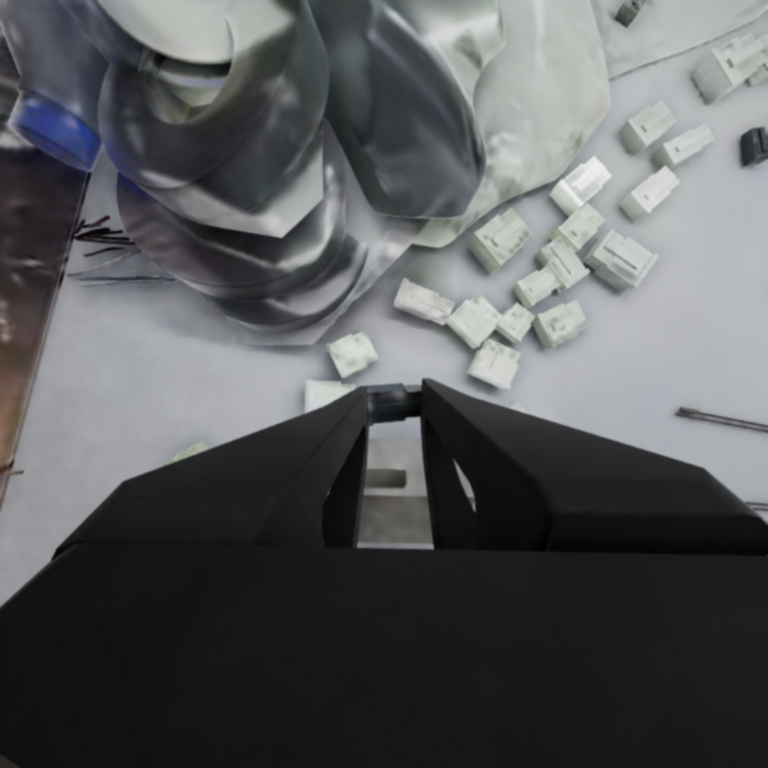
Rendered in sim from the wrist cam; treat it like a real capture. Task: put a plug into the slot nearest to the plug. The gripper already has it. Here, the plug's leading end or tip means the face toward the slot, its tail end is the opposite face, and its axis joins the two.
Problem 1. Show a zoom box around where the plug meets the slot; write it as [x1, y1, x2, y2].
[290, 360, 460, 530]
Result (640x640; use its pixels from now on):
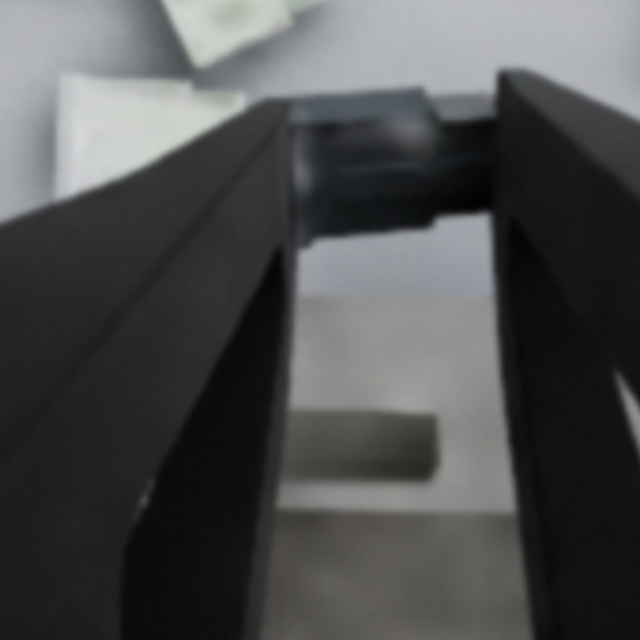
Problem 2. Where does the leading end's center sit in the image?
(391, 221)
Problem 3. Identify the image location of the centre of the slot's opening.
(331, 444)
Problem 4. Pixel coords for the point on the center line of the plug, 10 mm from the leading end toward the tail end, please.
(394, 123)
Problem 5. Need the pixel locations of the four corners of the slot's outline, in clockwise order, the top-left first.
(228, 407), (437, 411), (442, 483), (218, 479)
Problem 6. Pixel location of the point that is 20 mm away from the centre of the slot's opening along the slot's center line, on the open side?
(333, 293)
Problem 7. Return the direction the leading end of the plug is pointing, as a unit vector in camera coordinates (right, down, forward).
[-0.01, 0.90, 0.43]
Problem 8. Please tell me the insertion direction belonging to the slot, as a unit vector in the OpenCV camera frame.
[-0.02, 0.87, 0.50]
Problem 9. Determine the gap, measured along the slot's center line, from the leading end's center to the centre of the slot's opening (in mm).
28.5
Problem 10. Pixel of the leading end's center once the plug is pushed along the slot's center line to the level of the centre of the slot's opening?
(382, 444)
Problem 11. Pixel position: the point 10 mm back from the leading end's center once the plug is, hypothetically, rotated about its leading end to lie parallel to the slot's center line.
(395, 128)
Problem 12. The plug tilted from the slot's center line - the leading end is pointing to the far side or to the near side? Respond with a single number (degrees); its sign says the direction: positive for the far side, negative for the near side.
-4.5
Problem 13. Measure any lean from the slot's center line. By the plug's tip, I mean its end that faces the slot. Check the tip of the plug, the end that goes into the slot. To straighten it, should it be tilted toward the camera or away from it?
Away from it
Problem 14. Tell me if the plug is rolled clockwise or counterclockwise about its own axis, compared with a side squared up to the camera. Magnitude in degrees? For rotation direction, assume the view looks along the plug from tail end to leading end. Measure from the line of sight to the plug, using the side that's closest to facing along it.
13.1° counterclockwise
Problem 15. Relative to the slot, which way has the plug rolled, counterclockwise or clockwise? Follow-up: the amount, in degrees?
11.0° counterclockwise
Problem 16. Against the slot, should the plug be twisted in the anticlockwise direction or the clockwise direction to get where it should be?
clockwise
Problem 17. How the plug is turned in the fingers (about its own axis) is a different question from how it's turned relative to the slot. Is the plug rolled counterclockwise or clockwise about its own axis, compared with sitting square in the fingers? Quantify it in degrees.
12.2° counterclockwise
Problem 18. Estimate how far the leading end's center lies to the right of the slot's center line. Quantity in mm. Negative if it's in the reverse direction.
5.3
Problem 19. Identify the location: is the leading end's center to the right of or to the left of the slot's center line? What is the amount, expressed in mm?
5.3 mm right
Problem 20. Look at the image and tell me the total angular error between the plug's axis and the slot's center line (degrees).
4.5
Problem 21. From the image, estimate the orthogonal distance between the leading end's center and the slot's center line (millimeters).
5.3
